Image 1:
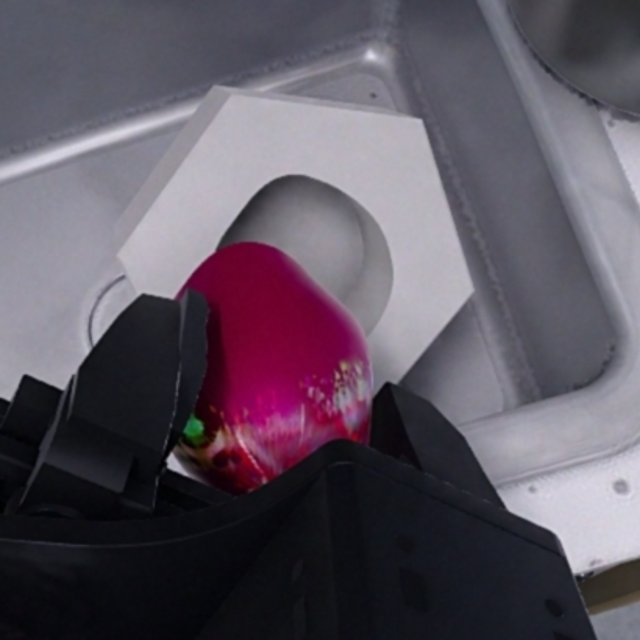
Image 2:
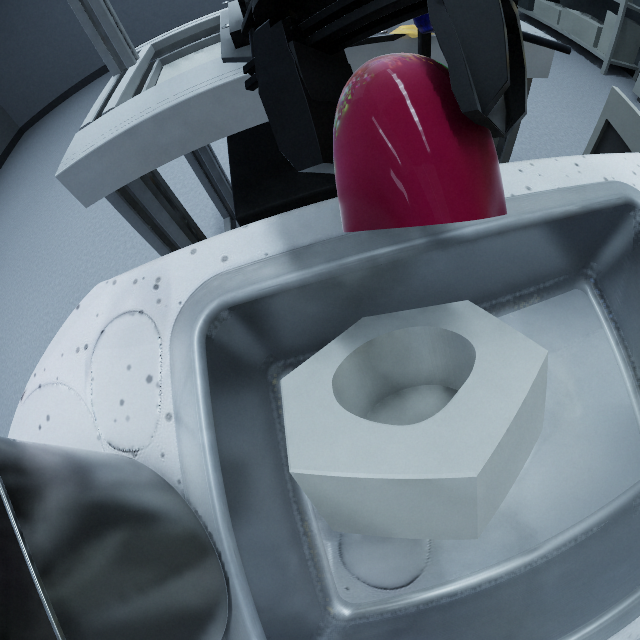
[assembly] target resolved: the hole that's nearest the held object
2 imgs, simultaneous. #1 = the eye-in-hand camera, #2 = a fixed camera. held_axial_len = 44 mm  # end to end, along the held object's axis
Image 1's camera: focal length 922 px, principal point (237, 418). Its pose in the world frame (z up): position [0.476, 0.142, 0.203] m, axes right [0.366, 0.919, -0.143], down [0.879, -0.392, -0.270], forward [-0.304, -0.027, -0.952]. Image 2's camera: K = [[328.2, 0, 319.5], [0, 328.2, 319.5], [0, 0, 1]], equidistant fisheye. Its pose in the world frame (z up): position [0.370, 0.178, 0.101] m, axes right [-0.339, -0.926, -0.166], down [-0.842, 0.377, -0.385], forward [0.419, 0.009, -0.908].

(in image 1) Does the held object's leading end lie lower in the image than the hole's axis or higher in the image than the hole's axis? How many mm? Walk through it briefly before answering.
Leading end at (259, 348), hole at (302, 275)
Gap along the axis ≈ 38.2 mm
Pushed straight in, it lands at (232, 294)
Its miss has a component of 17.0 px down in the image
Scale that way ≈ 4.3 px/mm
Offset = 17.0 / 4.3 = 4.0 mm
Answer: Lower, 4.0 mm

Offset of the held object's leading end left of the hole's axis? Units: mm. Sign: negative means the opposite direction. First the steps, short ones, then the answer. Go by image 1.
Leading end at (259, 348), hole at (302, 275)
Gap along the axis ≈ 38.2 mm
Pushed straight in, it lands at (232, 294)
Its miss has a component of 69.5 px left
Scale that way ≈ 4.34 px/mm
Offset = 69.5 / 4.34 = 16.0 mm
Answer: +16.0

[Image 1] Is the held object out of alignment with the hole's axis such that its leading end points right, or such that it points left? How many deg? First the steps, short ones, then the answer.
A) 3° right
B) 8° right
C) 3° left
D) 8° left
Leading end at (259, 348)
30 mm back along its center line: (263, 437)
If it were straight, that would be at (290, 409)
The difference has a component of 25.5 px left
At about 6.13 px/mm, that's 25.5 / 6.13 = 4.2 mm
Its rear end leans asin(4.2 / 30) = 8° that way, so its leading end points right
Answer: B

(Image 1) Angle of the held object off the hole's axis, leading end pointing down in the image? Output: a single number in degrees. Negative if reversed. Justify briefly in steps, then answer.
Leading end at (259, 348)
30 mm back along its center line: (263, 437)
If it were straight, that would be at (290, 409)
The difference has a component of 28.9 px down in the image
At about 5.7 px/mm, that's 28.9 / 5.7 = 5.1 mm
Its rear end leans asin(5.1 / 30) = 10° that way, so its leading end points up in the image
Answer: -10

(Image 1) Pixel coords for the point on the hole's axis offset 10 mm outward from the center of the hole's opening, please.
(311, 286)

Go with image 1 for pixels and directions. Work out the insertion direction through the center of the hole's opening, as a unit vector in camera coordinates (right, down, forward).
[-0.14, -0.39, 0.91]

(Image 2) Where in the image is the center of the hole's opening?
(401, 368)

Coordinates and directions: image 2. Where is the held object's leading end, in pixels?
(424, 221)

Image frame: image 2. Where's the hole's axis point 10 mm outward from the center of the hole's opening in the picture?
(392, 340)

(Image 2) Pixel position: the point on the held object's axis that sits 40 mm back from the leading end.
(393, 68)

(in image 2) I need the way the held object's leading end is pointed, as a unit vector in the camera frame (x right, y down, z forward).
[0.18, 0.94, 0.29]

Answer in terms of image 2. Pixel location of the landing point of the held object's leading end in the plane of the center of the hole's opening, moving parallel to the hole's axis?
(453, 349)
